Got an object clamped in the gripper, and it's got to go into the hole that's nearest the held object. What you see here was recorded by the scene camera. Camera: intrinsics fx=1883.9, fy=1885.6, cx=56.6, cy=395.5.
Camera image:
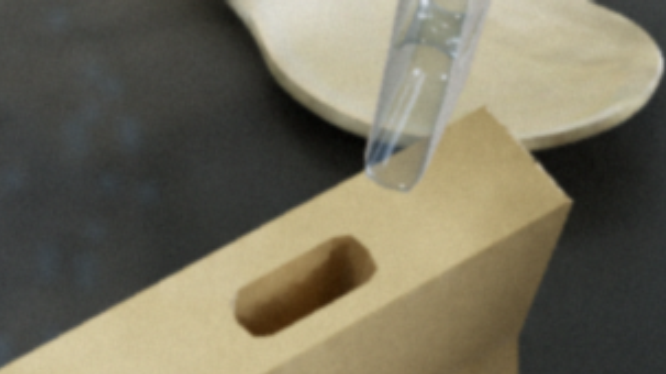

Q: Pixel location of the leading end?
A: (413, 128)
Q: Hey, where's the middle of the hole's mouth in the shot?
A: (303, 285)
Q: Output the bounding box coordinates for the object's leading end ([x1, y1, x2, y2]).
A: [363, 62, 461, 197]
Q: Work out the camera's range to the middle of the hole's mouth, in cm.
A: 20.5 cm
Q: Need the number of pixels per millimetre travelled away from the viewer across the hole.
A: 8.0
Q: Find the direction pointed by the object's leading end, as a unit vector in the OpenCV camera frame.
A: [0.05, 0.33, 0.94]
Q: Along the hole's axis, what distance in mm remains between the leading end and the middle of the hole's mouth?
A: 20.2 mm
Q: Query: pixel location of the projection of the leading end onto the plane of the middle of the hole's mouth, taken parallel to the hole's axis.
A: (385, 236)
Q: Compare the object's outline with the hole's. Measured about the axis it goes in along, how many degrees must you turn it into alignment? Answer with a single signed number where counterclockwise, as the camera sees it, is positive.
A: -33 degrees
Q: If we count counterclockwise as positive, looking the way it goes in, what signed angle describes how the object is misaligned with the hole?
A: 33°
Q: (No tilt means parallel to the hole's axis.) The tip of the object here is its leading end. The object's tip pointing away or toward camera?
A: away
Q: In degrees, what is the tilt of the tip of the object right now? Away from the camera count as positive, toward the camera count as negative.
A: +8°
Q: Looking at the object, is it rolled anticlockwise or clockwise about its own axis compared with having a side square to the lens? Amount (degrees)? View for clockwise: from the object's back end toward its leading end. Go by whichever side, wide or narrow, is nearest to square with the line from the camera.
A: Clockwise, 9°
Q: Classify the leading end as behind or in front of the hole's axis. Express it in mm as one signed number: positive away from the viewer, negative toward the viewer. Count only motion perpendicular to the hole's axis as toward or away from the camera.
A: +8.3
